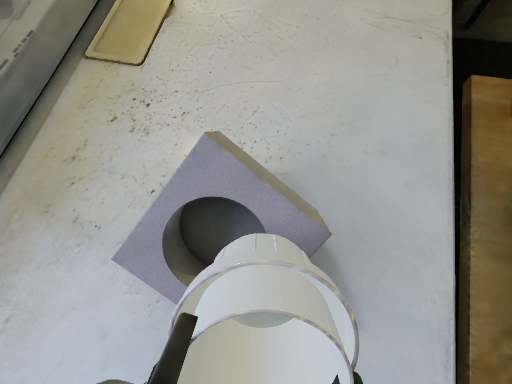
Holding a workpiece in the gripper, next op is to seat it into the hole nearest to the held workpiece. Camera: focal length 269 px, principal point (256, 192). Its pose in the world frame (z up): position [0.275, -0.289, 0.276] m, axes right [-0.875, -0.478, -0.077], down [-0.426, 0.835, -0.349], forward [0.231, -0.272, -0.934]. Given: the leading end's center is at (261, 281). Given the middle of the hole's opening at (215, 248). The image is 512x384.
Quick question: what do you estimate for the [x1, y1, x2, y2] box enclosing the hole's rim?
[162, 196, 268, 295]
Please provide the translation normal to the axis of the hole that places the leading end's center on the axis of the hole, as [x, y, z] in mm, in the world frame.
[29.7, 12.3, 3.5]
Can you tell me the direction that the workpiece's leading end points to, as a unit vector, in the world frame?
[0.30, -0.45, -0.84]
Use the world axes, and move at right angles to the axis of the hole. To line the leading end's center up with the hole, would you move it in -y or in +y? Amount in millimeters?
+y, 12 mm
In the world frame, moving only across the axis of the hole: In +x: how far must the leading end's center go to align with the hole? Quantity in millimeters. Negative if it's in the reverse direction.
30
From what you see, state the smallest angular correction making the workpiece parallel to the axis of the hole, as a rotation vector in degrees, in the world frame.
[-2, 0, -1]
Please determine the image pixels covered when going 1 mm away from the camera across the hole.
1.4
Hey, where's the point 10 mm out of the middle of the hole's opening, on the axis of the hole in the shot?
(212, 255)
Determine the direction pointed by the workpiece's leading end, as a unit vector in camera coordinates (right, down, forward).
[0.02, -0.21, 0.98]
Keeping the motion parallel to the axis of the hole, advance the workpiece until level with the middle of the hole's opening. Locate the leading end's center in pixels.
(262, 253)
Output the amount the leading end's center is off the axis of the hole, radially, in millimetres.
32 mm
